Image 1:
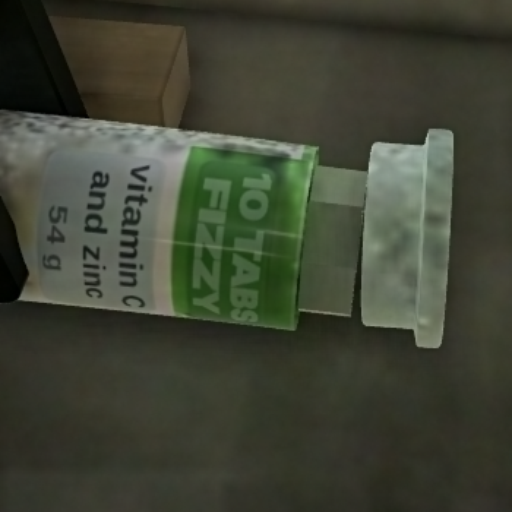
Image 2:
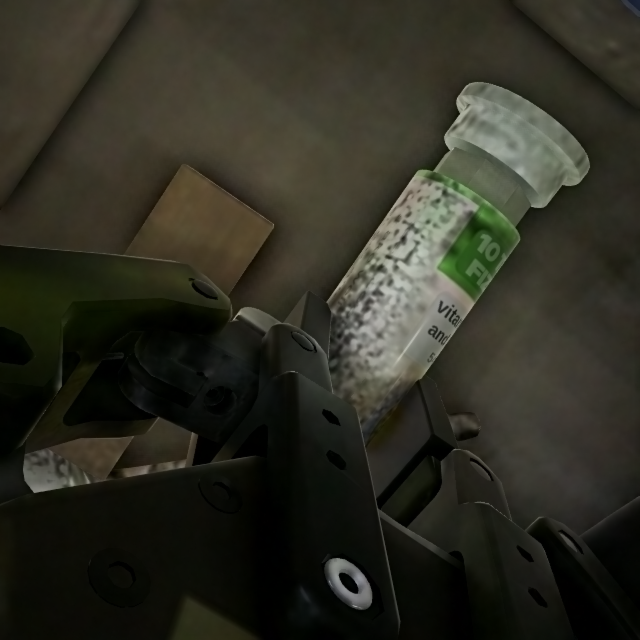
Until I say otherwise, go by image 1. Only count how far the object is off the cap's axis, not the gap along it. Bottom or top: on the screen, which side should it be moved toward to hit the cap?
top
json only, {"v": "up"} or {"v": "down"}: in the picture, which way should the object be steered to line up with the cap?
{"v": "up"}
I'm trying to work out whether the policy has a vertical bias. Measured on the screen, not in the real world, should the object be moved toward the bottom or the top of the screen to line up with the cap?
Top
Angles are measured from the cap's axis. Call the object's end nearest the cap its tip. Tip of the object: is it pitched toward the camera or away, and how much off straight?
Away, 3°
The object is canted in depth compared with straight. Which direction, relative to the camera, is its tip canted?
Away from the camera
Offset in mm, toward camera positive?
-1.3 mm
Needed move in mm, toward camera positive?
1.3 mm
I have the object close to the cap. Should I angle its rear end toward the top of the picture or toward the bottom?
Bottom
